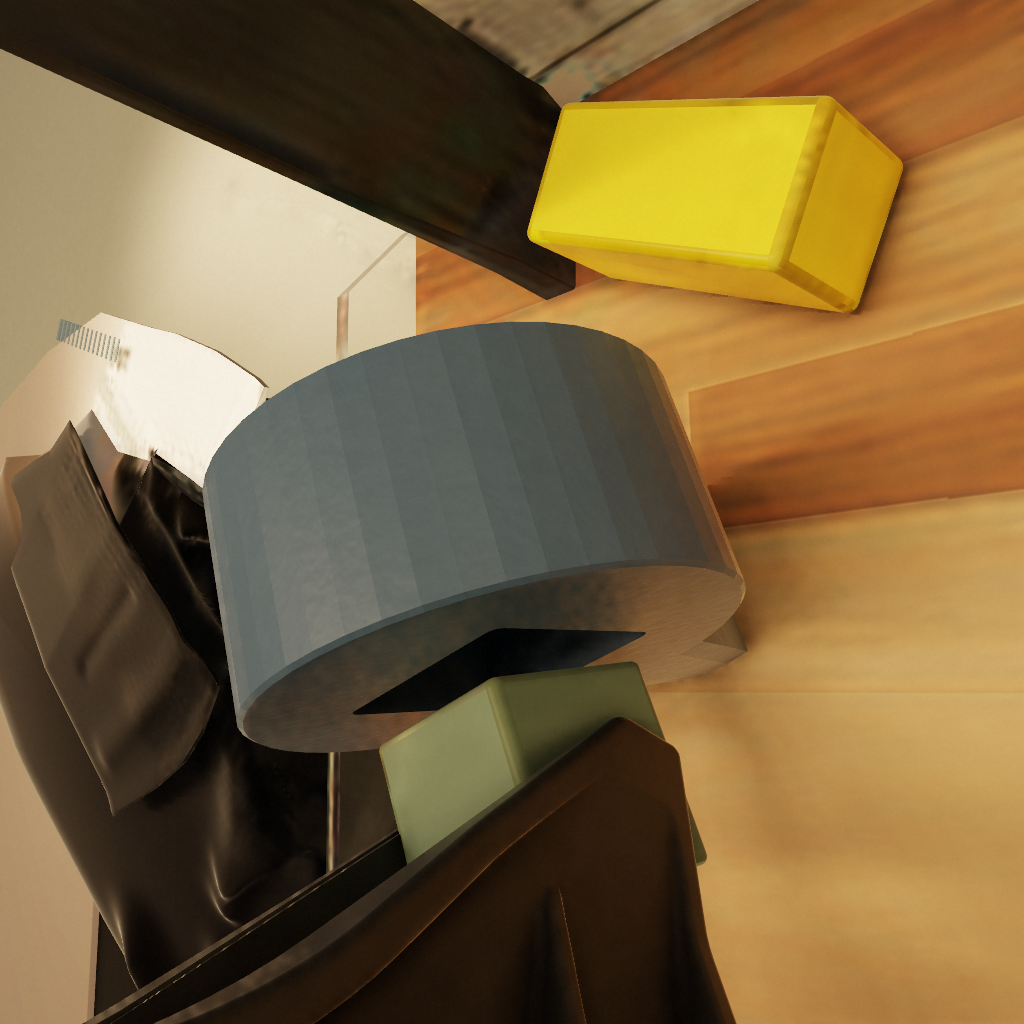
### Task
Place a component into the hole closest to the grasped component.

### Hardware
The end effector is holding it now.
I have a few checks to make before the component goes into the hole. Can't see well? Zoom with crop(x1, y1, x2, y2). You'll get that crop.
crop(190, 470, 720, 1000)
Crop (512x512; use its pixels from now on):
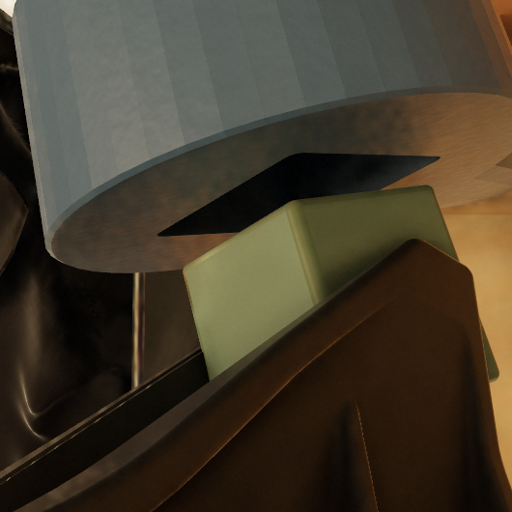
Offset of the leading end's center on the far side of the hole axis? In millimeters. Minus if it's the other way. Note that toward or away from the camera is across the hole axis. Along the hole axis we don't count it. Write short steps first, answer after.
Leading end at (306, 223), hole at (300, 196)
Gap along the axis ≈ 3.9 mm
Pushed straight in, it lands at (299, 199)
Its miss has a component of 2.8 px further from the camera
Scale that way ≈ 1.57 px/mm
Offset = 2.8 / 1.57 = 1.8 mm
So: 1.8
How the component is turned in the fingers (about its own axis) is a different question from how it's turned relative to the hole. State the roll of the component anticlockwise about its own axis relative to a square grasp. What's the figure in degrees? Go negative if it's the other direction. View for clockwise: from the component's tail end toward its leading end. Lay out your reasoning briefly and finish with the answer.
Across its leading end, its midline runs from (228, 235) to (372, 214)
Square in the fingers, that would run from (232, 233) to (369, 215)
So it's rolled about 4° anticlockwise
So: 4
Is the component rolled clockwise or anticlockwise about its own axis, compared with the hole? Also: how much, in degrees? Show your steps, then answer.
Across its leading end, its midline runs from (228, 235) to (372, 214)
Matched to the hole, that would run from (234, 232) to (367, 216)
So it's rolled about 5° anticlockwise
So: 5° anticlockwise
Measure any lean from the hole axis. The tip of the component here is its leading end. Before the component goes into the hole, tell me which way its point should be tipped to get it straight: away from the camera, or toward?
Away
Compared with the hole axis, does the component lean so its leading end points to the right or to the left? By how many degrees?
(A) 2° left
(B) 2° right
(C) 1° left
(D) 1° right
A
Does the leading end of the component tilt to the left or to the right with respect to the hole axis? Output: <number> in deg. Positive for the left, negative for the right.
2
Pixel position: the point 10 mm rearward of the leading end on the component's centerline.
(325, 287)
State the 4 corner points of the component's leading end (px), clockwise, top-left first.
(176, 266), (290, 198), (435, 180), (317, 243)
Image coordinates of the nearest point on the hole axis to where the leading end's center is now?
(306, 221)
